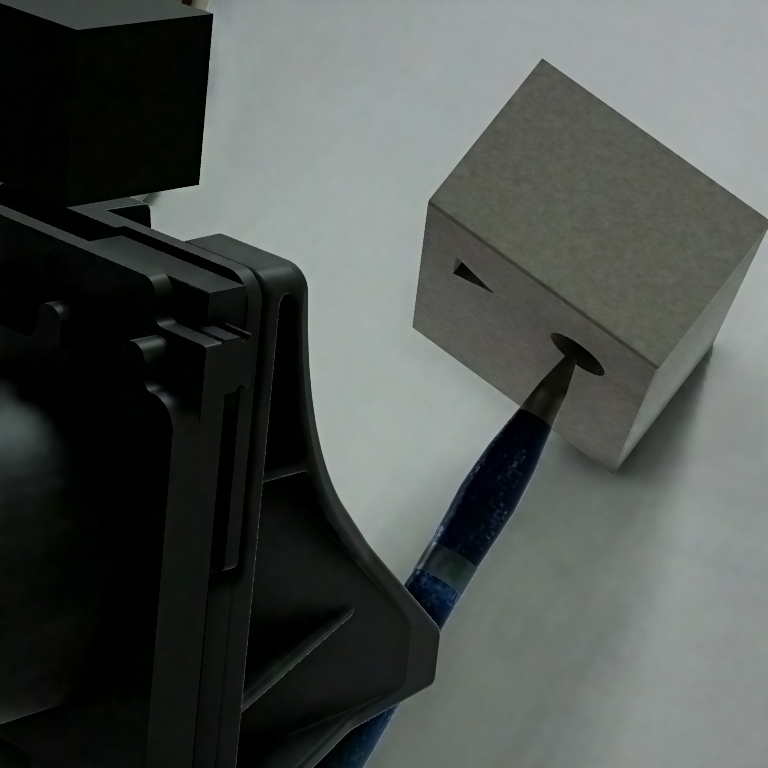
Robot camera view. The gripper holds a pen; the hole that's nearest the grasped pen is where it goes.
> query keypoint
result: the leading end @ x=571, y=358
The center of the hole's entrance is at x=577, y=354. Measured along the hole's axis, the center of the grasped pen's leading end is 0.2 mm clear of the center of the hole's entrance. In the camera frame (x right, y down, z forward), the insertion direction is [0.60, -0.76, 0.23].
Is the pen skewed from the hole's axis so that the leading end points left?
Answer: yes
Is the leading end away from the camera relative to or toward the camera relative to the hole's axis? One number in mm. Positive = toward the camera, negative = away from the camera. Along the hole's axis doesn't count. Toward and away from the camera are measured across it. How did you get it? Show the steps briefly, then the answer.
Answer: Leading end at x=571, y=358, hole at x=577, y=354
Gap along the axis ≈ 0.2 mm
Pushed straight in, it lands at x=572, y=357
Its miss has a component of 5.7 px away from the camera
Scale that way ≈ 1.4 px/mm
Offset = 5.7 / 1.4 = 4.1 mm
=> -4.1
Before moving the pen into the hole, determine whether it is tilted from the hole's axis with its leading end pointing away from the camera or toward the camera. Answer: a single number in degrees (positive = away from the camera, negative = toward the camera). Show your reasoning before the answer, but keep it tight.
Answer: If it were straight, the pen would be seen about 74° from end-on
It's seen about 77° from end-on
Its back end leans 77 - 74 = 3° away from the camera, so its leading end points toward the camera
=> -3
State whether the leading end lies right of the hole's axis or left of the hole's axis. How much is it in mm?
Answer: 0.5 mm left
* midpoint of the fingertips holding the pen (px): x=408, y=639
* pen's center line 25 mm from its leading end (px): x=506, y=466
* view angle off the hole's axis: 74 degrees
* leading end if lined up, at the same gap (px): x=576, y=355
